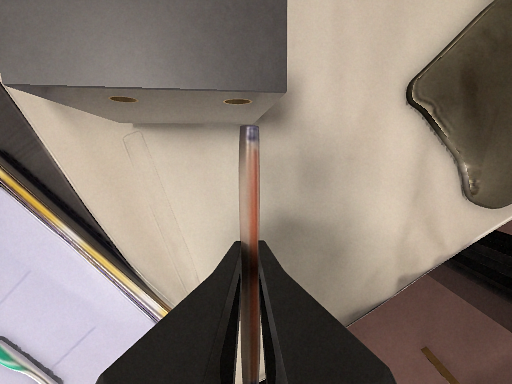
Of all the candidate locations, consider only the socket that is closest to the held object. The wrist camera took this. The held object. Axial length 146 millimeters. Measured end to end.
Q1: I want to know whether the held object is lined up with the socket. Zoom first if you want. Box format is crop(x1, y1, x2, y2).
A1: crop(170, 70, 330, 230)
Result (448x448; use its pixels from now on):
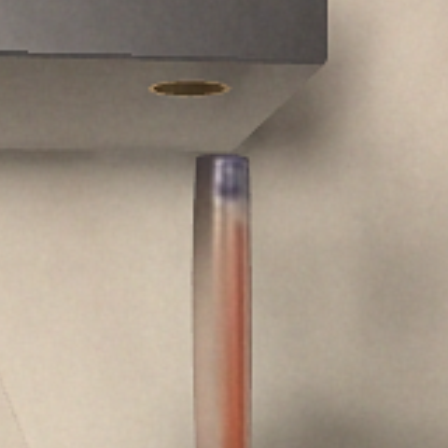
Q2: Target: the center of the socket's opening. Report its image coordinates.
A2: [189, 88]
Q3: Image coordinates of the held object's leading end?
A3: [222, 159]
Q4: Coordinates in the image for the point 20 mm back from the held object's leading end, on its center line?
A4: [222, 276]
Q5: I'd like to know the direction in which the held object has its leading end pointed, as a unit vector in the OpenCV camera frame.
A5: [0.00, -1.00, -0.05]
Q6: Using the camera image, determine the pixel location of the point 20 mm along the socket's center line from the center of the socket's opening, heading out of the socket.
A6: [193, 214]
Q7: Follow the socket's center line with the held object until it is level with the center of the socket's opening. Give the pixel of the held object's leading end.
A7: [221, 94]
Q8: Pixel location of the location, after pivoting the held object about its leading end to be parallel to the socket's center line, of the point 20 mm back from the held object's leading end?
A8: [224, 276]
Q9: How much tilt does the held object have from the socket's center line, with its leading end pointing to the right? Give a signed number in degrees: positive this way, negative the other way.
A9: 1
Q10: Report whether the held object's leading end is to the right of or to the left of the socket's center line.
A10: right
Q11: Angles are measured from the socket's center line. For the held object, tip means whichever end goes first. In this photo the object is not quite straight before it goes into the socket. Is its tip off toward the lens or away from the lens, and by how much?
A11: Away from the lens, 6°
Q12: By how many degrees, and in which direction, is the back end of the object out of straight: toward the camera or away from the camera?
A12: 6°, toward the camera
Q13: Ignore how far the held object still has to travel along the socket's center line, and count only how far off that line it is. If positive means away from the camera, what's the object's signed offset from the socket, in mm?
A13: +4 mm
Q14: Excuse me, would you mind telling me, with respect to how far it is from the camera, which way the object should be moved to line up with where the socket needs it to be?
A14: Nearer the camera
